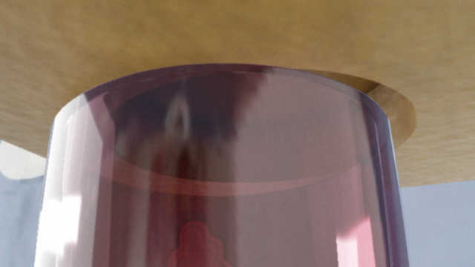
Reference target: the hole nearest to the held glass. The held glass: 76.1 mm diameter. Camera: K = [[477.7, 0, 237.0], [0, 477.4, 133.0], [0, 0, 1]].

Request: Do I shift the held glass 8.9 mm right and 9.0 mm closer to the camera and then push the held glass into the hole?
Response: Not yet. That move goes the wrong way. Swing the held glass's rear end 3.2 degrees farther from the camera, pivoting on its leading end. Move the held glass 8.9 mm right and 9.0 mm farther from the camera. Then slide it straight in.

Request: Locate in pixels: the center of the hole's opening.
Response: x=258, y=142

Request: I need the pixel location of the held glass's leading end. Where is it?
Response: x=222, y=150

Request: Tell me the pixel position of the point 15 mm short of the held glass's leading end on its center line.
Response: x=223, y=213

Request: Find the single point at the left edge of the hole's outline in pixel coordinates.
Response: x=107, y=147

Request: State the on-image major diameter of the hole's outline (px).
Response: 316

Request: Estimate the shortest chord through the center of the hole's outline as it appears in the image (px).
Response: 113

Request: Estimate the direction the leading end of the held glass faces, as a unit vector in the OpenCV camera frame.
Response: [-0.02, -0.91, 0.41]

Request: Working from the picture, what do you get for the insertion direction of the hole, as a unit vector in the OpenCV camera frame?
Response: [-0.03, -0.93, 0.36]

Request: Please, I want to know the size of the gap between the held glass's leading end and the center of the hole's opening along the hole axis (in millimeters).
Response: 5.1

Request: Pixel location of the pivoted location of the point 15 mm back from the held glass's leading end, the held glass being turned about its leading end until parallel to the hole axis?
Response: x=223, y=213

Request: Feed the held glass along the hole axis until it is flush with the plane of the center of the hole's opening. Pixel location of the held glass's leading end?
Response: x=222, y=130

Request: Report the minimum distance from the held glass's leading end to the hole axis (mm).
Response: 12.7
